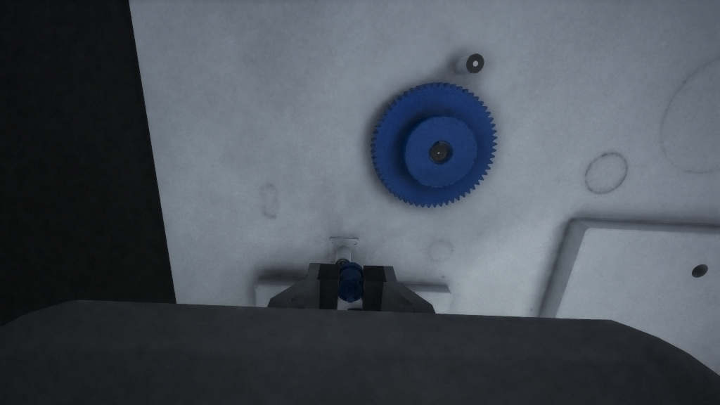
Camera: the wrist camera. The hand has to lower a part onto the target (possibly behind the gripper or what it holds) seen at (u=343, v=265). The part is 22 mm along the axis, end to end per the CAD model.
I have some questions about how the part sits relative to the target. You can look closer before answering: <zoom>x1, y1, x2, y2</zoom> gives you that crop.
<zoom>300, 240, 400, 340</zoom>
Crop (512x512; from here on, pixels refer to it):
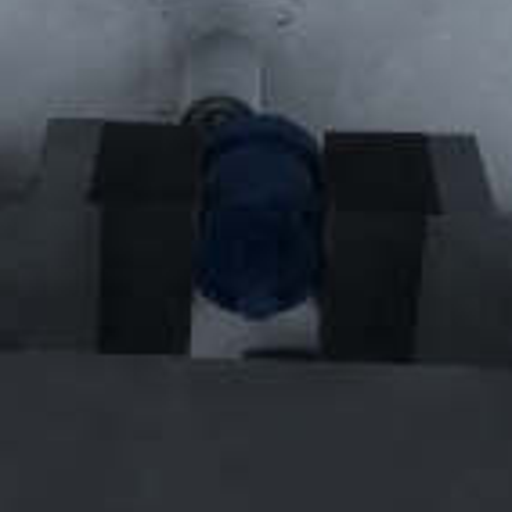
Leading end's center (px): (256, 172)
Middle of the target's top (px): (219, 132)
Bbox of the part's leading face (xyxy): [186, 111, 327, 232]
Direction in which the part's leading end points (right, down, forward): [-0.03, -0.31, 0.95]
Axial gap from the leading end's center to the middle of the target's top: 5 mm
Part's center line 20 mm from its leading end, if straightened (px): (256, 294)
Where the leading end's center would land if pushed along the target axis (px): (256, 147)
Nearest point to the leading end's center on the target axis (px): (218, 156)
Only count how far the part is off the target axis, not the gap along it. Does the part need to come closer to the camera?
Yes.
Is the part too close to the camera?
No.
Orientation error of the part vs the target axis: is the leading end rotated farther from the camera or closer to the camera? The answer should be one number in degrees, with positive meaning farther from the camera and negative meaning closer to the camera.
1
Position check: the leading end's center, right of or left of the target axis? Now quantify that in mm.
Right, 4 mm
